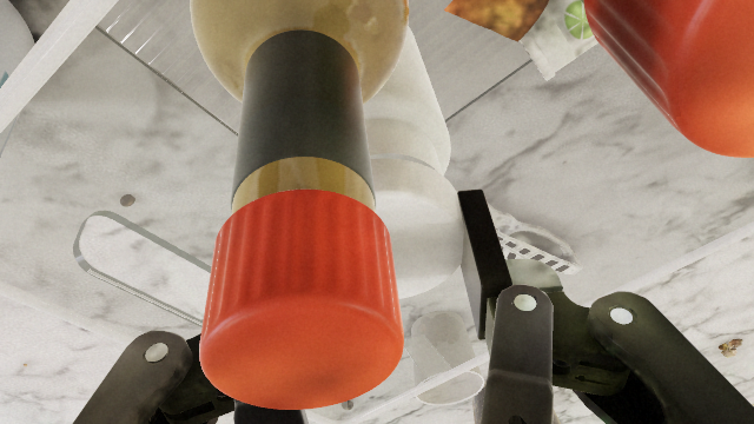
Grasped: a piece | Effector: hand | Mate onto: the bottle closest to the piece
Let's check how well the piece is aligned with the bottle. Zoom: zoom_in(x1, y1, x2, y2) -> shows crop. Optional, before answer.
zoom_in(200, 110, 480, 390)
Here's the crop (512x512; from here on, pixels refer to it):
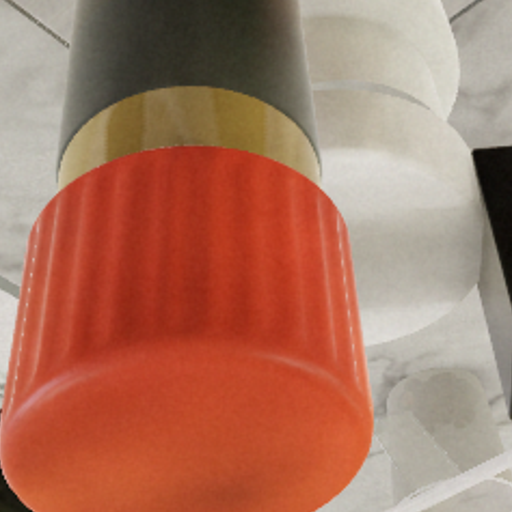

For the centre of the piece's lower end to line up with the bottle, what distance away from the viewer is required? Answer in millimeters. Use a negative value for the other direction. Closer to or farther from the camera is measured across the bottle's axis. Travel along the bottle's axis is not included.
1.8

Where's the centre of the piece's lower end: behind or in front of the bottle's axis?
In front

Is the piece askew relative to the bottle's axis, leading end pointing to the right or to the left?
Right

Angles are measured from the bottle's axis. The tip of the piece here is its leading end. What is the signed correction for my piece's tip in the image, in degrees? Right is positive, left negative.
-4°
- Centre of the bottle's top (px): (334, 177)
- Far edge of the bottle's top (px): (347, 257)
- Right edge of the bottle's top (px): (455, 157)
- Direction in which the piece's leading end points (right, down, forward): [-0.05, -0.71, 0.70]
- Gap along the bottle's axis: 6.6 mm
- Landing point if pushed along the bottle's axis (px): (327, 170)
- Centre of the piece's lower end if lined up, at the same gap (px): (339, 205)
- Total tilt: 4°
